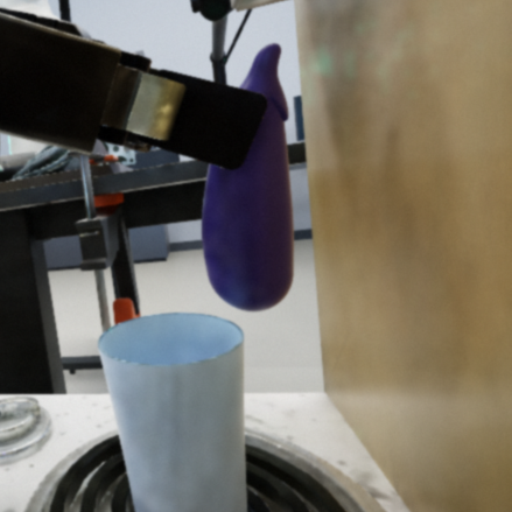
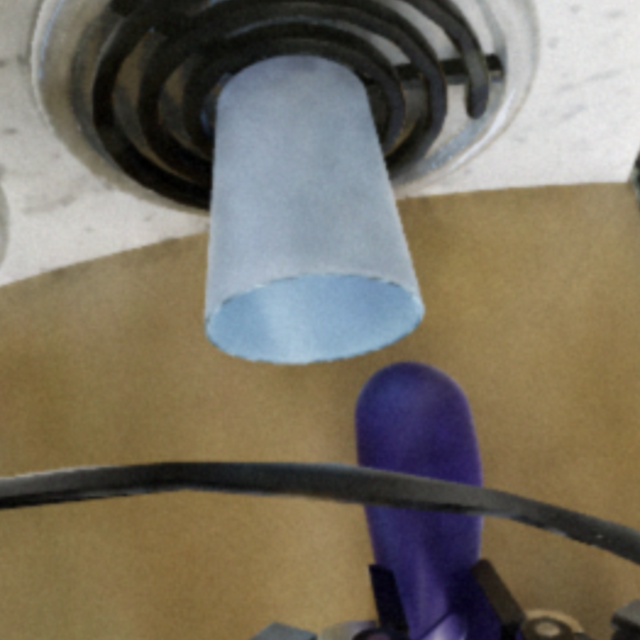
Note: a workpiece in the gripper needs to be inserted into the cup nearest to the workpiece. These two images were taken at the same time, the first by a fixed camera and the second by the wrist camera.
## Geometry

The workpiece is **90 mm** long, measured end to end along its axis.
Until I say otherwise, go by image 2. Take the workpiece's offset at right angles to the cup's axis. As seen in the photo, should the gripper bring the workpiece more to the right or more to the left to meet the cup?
It should bring it more to the left.
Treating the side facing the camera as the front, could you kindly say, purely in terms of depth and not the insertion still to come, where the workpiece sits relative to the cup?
Behind it
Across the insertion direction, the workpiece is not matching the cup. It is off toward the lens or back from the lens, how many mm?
Back from the lens, 28.7 mm.
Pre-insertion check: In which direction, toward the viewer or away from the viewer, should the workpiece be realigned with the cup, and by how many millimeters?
Toward the viewer, 28.7 mm
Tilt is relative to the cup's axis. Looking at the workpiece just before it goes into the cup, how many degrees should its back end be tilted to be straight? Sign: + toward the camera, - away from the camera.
+5°
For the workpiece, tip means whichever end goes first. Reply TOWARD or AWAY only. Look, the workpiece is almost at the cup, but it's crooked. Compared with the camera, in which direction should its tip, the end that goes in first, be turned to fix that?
AWAY
